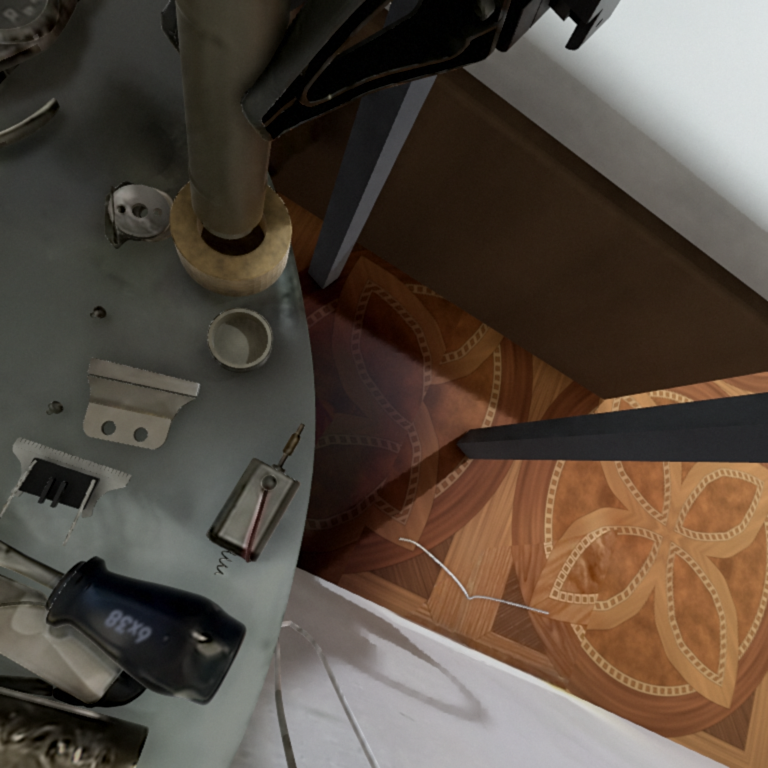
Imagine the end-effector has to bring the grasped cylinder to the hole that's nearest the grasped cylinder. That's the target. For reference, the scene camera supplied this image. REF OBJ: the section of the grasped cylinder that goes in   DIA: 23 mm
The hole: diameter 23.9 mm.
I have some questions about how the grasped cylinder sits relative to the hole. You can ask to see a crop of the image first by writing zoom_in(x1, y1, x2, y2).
zoom_in(100, 0, 460, 360)
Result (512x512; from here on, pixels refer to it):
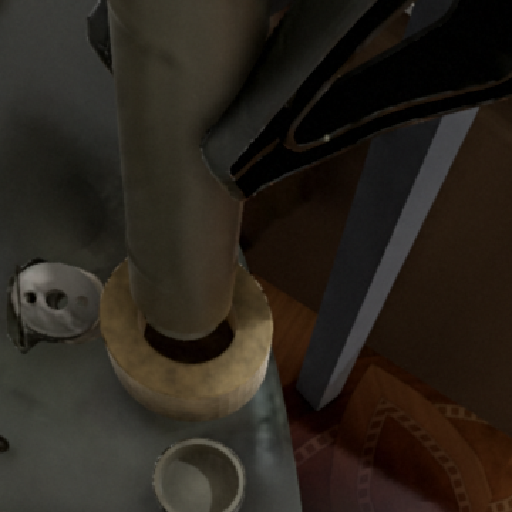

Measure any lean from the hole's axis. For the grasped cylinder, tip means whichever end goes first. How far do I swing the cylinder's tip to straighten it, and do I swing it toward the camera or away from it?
8°, away from the camera

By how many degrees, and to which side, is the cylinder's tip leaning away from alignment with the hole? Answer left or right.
4 degrees, left

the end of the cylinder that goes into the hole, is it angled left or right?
left

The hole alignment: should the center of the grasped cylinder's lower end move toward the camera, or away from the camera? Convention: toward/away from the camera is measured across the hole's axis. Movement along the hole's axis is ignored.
toward

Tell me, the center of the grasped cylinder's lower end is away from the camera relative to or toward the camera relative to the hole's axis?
away
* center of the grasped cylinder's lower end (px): [181, 307]
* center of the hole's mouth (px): [188, 318]
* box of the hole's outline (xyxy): [137, 273, 237, 363]
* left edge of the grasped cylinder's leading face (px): [140, 305]
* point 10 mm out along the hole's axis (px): [186, 298]
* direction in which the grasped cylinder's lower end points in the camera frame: [-0.31, 0.28, 0.91]
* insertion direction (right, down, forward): [-0.26, 0.15, 0.95]
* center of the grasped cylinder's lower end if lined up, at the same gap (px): [188, 314]
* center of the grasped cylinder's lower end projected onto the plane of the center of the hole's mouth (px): [182, 311]
